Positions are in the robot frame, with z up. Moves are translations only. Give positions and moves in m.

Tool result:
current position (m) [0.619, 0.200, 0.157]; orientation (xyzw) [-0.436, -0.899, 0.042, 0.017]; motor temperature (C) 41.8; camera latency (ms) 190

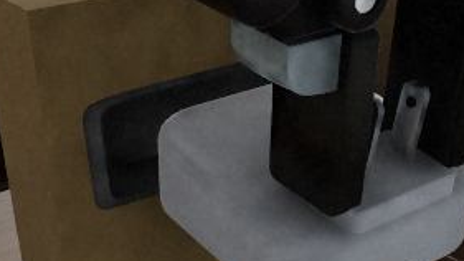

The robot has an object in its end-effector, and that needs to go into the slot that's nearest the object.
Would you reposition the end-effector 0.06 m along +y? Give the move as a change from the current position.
[0.000, 0.060, 0.000]
